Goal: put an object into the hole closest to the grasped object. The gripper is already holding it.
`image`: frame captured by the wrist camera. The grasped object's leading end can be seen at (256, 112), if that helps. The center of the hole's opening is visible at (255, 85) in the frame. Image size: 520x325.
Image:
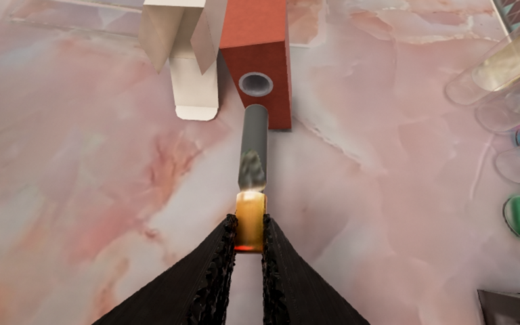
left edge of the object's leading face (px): (244, 111)
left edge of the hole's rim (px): (241, 83)
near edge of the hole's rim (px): (256, 74)
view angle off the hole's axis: 49°
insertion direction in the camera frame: [0.06, -0.93, 0.35]
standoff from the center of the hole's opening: 11.1 mm
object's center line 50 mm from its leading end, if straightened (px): (250, 184)
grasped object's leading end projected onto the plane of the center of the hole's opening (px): (257, 98)
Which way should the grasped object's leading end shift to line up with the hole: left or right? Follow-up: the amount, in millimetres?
left, 1.8 mm
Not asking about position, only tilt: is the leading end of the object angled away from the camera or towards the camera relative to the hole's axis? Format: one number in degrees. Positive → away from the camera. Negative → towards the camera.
7
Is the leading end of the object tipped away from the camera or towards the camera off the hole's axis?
away
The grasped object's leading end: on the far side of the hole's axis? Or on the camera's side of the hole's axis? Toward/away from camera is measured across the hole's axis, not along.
far side
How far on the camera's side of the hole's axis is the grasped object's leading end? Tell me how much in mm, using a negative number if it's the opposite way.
-13.0
